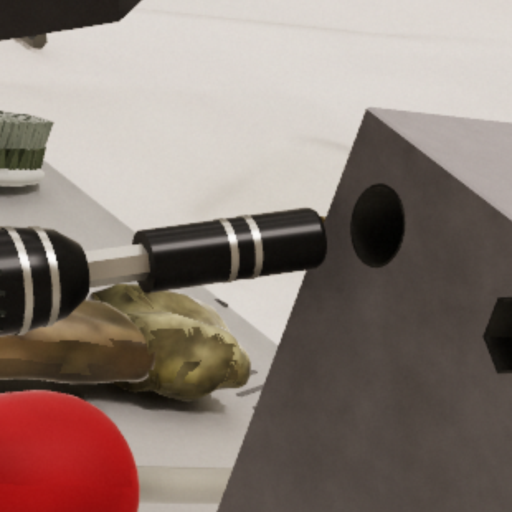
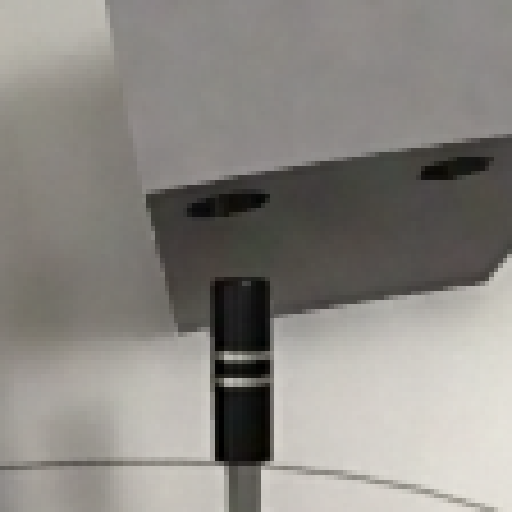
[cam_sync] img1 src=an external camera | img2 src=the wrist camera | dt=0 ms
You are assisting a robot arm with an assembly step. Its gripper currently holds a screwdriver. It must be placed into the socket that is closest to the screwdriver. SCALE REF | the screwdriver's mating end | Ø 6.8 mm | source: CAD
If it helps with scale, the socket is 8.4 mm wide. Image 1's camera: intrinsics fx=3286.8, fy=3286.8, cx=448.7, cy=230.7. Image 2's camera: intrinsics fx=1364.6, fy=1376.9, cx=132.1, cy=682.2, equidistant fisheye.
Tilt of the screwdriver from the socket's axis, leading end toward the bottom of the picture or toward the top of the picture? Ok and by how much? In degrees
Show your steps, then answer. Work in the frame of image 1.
Leading end at (315, 237)
20 mm back along its center line: (138, 262)
If it were straight, that would be at (163, 225)
The difference has a component of 39.0 px toward the bottom of the picture
At about 9.74 px/mm, that's 39.0 / 9.74 = 4.0 mm
Its tail end leans asin(4.0 / 20) = 12° that way, so its leading end points toward the top of the picture
So: up, 12 degrees
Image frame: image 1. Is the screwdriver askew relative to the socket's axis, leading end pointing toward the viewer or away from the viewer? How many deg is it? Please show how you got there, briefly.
If it were straight, the screwdriver would be seen about 51° from end-on
It's seen about 67° from end-on
Its tail end leans 67 - 51 = 16° away from the viewer, so its leading end points toward the viewer
So: toward, 16 degrees
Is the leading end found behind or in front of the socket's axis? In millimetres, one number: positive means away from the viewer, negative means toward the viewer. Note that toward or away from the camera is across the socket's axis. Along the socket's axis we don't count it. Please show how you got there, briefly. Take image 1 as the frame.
Image 1: leading end at (315, 237), socket at (377, 225)
Image 2: leading end at (240, 279), socket at (227, 204)
Let g be the gap along the axis, d the offset away from image 1's camera, and s the offset downward in image 1
s ≈ 1.8 mm
In image 1 it looks 6.5 mm out along the axis: 0.76 g + 0.65 d = 6.5
In image 2 it looks -0.2 mm across the axis (right is positive): -0.93 d + 0.37 s = -0.2
Solving: g = 7.8 mm, d = 0.9 mm
So: +0.9
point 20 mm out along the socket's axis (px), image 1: (230, 213)
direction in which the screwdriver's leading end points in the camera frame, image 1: [0.89, -0.13, 0.43]
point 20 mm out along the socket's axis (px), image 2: (263, 388)
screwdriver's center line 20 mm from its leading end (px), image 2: (243, 463)
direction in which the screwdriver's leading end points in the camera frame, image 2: [-0.03, -0.93, -0.36]
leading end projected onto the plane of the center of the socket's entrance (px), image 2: (226, 209)
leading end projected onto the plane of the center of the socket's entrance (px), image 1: (370, 241)
